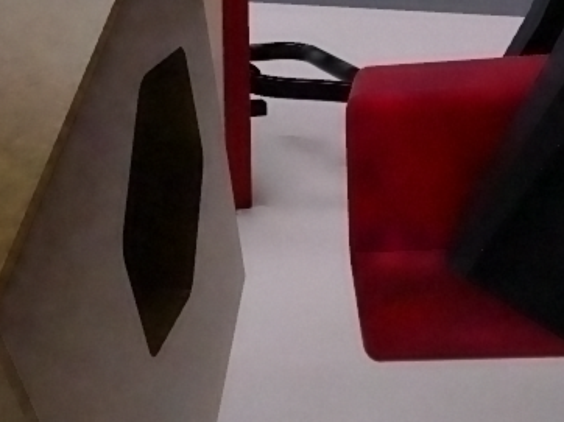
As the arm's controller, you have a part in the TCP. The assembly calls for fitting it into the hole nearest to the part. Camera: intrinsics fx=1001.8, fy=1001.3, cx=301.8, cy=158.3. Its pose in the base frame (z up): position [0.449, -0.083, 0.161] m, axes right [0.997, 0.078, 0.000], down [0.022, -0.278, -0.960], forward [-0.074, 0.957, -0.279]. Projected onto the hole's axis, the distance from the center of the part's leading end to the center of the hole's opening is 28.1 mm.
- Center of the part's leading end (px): (358,210)
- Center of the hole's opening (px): (169,197)
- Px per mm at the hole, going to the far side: 1.7
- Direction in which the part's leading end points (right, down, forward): [-0.99, 0.05, 0.13]
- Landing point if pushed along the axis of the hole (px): (168,202)
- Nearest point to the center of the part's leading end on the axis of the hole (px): (359,205)
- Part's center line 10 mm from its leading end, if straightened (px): (428,213)
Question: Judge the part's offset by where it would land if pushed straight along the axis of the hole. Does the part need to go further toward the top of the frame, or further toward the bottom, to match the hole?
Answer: Further toward the top
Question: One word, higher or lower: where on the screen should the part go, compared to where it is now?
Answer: higher
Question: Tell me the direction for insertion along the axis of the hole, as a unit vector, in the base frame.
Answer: [-1.00, 0.05, 0.00]
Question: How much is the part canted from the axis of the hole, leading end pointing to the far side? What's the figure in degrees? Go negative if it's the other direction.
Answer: +1
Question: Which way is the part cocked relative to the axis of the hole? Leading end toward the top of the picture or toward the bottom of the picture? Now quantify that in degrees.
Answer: 5° down
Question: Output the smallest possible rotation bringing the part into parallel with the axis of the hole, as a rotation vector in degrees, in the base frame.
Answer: [0, 5, -1]
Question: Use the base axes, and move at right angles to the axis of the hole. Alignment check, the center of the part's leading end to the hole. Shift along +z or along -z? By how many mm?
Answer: 0.7 mm +z
